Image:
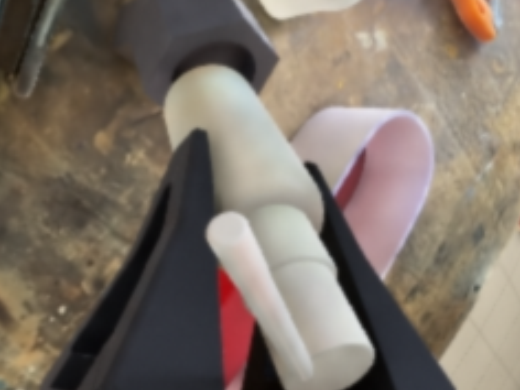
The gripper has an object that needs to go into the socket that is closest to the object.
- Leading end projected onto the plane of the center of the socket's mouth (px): [198, 82]
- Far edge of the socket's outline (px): [226, 104]
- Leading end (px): [208, 105]
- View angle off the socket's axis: 43 degrees
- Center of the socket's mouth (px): [214, 77]
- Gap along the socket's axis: 13 mm
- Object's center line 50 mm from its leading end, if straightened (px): [255, 215]

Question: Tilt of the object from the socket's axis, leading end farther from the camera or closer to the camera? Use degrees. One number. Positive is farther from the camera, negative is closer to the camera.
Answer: 19

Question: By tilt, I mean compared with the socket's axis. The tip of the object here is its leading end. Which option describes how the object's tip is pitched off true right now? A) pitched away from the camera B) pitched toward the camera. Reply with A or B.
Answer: A
